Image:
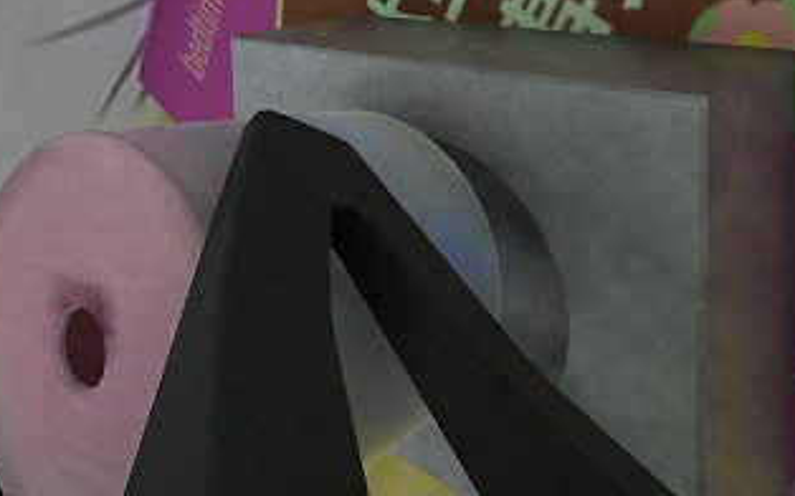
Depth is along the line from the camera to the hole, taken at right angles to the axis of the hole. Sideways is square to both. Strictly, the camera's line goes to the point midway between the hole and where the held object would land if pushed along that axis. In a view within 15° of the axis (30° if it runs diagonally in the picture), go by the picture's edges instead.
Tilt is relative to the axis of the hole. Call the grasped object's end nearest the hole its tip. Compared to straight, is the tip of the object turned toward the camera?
No
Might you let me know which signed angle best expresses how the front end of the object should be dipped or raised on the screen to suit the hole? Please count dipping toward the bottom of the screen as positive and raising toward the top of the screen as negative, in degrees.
-4°
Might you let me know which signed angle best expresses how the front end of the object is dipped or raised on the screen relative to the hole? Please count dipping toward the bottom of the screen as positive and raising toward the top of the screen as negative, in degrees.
+4°
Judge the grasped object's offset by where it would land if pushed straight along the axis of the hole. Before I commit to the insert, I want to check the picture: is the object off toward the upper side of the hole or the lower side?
It's off toward the upper side in the picture.
